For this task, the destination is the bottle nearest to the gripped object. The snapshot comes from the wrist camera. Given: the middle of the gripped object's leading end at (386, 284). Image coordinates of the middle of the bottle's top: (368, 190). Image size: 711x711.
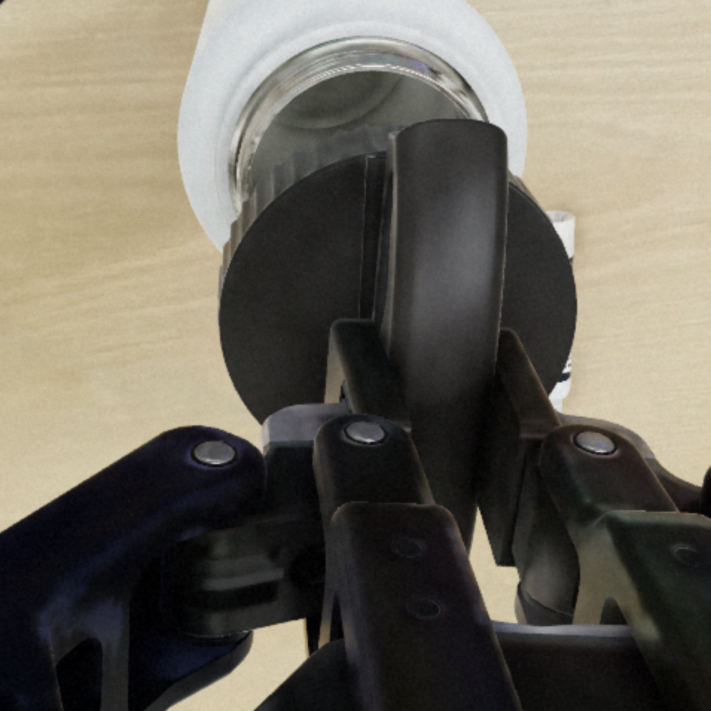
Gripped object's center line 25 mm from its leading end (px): (402, 334)
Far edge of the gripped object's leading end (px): (434, 424)
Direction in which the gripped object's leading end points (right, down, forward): [-0.04, -0.34, 0.94]
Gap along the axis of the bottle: 25.3 mm
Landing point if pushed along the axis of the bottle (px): (373, 242)
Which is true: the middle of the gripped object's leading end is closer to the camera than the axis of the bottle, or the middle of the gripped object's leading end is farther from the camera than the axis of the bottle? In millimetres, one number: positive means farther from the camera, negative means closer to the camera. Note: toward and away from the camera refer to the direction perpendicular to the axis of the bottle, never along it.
+12.2
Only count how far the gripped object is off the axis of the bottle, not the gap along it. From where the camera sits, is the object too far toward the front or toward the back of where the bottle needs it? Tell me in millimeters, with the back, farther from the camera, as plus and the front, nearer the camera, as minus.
+12.2 mm
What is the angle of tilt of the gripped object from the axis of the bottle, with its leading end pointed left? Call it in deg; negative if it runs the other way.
0
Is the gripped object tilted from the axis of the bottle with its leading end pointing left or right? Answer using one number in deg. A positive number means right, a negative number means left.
0
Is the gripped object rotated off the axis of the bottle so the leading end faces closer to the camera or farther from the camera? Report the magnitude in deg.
1° farther
